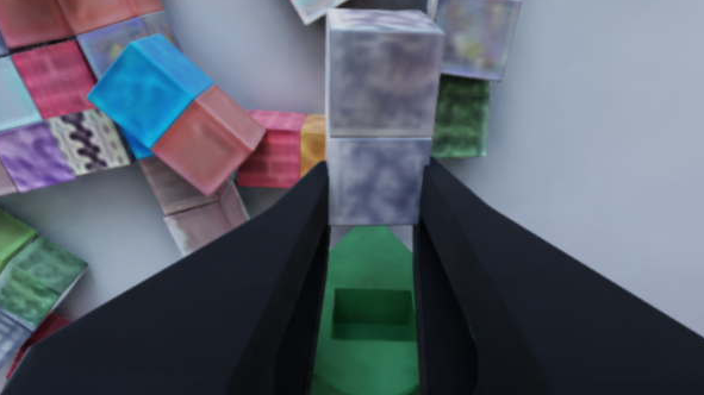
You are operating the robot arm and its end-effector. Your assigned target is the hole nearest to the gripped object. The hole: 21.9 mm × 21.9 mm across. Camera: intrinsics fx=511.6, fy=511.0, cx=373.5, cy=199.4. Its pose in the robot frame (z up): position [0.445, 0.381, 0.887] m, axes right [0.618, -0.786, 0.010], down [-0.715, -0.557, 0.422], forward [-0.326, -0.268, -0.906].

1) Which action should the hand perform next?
Swing the gripped object's back end 5° away from the viewer, pivoting on its leading end. Twist it 6° clockwise, as seen from its back end. Shift the gripped object 2 mm to the right and 6 mm away from the viewer. Then guide it straight in.
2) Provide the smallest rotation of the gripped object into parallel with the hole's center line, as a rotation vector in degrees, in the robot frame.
[-3, 4, 0]
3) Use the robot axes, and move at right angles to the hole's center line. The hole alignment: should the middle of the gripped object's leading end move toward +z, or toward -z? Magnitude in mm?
-z, 6 mm
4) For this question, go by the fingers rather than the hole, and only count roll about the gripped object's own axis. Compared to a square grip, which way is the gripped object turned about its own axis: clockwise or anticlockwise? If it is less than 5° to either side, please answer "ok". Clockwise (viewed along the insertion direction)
Anticlockwise
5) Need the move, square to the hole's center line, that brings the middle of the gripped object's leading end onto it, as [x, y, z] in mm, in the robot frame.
[1.5, -2.1, -5.6]
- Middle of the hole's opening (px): [373, 313]
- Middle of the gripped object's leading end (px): [370, 202]
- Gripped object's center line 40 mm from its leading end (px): [381, 19]
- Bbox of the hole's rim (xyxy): [330, 288, 418, 341]
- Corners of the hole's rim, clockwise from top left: [334, 288], [411, 290], [418, 341], [330, 339]
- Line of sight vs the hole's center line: 53°
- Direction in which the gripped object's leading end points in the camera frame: [-0.05, 0.87, 0.49]
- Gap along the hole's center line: 35 mm
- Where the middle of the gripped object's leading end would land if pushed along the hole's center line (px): [364, 326]
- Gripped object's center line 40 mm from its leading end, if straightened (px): [380, 17]
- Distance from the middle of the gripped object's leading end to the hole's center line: 6 mm
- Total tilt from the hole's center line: 5°
